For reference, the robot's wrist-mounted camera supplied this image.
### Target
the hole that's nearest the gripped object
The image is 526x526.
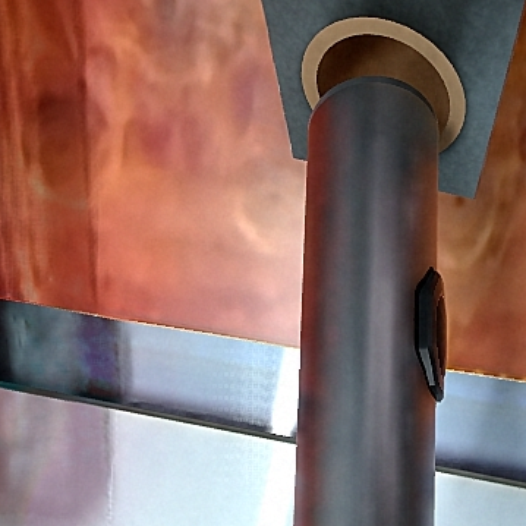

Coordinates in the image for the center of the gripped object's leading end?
(373, 134)

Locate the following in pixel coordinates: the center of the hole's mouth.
(382, 99)

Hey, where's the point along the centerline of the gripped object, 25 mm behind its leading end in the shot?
(370, 252)

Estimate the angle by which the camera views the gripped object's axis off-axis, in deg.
48 deg

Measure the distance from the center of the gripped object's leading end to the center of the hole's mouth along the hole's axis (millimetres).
7.1 mm

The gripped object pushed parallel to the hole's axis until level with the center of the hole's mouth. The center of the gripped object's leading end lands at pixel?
(382, 100)

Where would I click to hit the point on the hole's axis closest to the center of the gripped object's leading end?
(373, 133)

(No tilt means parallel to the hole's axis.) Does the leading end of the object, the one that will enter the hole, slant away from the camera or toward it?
away

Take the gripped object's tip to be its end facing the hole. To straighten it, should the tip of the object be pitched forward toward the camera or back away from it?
The tip should be pitched forward toward the camera.

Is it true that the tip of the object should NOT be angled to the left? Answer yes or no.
yes
